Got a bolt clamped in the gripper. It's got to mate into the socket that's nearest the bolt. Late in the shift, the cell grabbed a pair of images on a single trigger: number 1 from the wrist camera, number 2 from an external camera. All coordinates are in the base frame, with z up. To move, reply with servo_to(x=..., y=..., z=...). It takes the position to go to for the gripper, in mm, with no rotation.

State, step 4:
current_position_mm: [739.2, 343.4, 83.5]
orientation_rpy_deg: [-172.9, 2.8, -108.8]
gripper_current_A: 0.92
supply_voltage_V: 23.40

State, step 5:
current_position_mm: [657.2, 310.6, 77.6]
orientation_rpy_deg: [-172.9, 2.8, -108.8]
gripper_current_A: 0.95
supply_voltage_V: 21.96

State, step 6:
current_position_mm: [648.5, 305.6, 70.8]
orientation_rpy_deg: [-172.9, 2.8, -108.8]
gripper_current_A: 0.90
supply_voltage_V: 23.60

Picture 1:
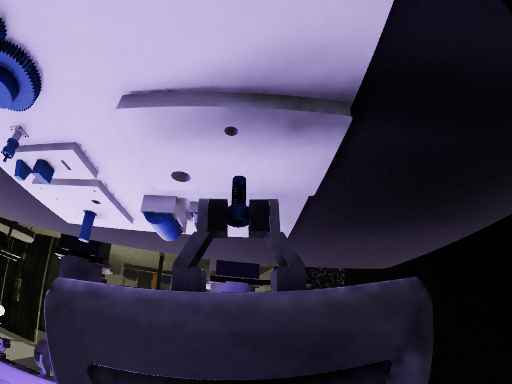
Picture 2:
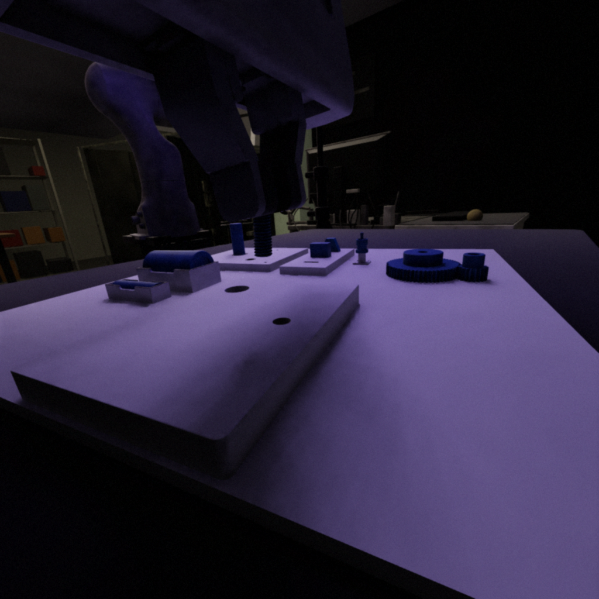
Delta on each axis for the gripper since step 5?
[-8.7, -5.0, -6.8]

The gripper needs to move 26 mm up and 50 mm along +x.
servo_to(x=698.5, y=305.6, z=96.8)

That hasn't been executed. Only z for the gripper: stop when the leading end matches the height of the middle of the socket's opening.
servo_to(x=648.5, y=305.6, z=36.7)
